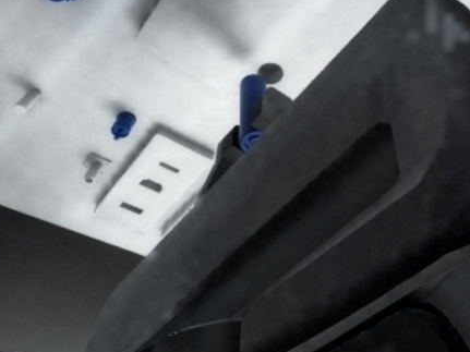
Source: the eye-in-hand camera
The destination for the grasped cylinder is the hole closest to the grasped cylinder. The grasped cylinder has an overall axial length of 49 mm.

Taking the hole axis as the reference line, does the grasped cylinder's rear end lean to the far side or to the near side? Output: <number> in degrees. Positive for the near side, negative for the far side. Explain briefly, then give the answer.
If it were straight, the grasped cylinder would be seen about 36° from end-on
It's seen about 35° from end-on
Its rear end leans 36 - 35 = 1° to the near side, so its leading end points to the far side
Final answer: 1

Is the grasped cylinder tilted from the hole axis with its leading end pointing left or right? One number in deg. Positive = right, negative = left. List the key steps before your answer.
Leading end at [253, 84]
30 mm back along its center line: [254, 117]
If it were straight, that would be at [251, 117]
The difference has a component of 3.7 px right
At about 1.89 px/mm, that's 3.7 / 1.89 = 2.0 mm
Its rear end leans asin(2.0 / 30) = 4° that way, so its leading end points left
Final answer: -4

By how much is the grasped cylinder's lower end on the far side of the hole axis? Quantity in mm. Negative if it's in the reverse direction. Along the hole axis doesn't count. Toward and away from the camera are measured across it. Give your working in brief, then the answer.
Leading end at [253, 84], hole at [270, 73]
Gap along the axis ≈ 15.2 mm
Pushed straight in, it lands at [254, 71]
Its miss has a component of 2.2 px to the near side
Scale that way ≈ 1.29 px/mm
Offset = 2.2 / 1.29 = 1.7 mm
Final answer: -1.7

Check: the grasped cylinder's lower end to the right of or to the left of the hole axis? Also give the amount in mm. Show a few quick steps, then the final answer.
Leading end at [253, 84], hole at [270, 73]
Gap along the axis ≈ 15.2 mm
Pushed straight in, it lands at [254, 71]
Its miss has a component of 16.2 px left
Scale that way ≈ 1.54 px/mm
Offset = 16.2 / 1.54 = 10.5 mm
Final answer: 10.5 mm left
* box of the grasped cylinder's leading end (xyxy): [239, 73, 266, 95]
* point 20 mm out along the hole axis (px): [270, 92]
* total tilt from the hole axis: 4°
